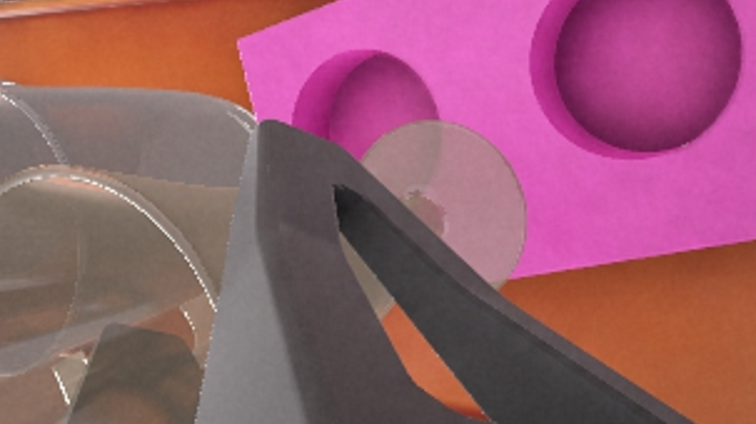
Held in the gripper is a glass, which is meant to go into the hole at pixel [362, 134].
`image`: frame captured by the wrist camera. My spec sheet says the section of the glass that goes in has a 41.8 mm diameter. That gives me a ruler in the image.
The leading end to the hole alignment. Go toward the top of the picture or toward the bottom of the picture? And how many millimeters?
Up, 22.3 mm
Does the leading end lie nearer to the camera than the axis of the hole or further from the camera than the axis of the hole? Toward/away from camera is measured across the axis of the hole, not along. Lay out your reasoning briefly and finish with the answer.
Leading end at (435,215), hole at (362,134)
Gap along the axis ≈ 18.9 mm
Pushed straight in, it lands at (467,203)
Its miss has a component of 86.3 px nearer to the camera
Scale that way ≈ 3.7 px/mm
Offset = 86.3 / 3.7 = 23.3 mm
Final answer: Nearer
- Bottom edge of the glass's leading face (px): (457,308)
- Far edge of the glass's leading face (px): (354,231)
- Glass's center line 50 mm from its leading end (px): (315,259)
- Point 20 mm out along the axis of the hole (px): (321,140)
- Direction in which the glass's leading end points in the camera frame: [0.52, -0.12, 0.85]
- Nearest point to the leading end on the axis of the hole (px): (323,140)
